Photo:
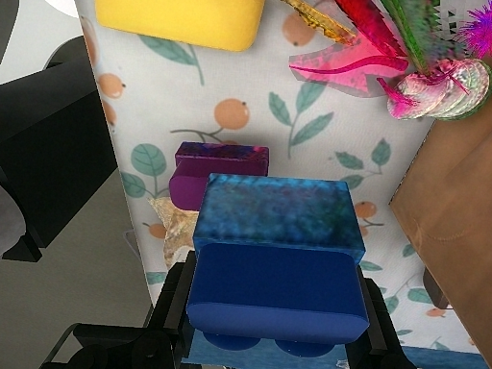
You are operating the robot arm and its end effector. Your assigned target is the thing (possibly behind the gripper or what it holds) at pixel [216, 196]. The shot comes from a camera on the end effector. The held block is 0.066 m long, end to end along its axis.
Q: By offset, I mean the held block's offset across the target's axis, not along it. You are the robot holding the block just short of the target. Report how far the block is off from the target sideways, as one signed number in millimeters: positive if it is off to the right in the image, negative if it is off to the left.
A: +33 mm
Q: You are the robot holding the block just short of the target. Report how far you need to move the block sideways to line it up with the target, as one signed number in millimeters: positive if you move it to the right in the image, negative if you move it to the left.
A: -33 mm
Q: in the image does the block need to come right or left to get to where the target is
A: left
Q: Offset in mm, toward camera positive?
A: 8 mm
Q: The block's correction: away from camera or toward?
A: Away from the camera.
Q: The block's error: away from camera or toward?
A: Toward the camera.
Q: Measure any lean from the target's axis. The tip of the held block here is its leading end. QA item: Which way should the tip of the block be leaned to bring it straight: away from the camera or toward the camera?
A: The tip should be leaned 8° away from the camera.
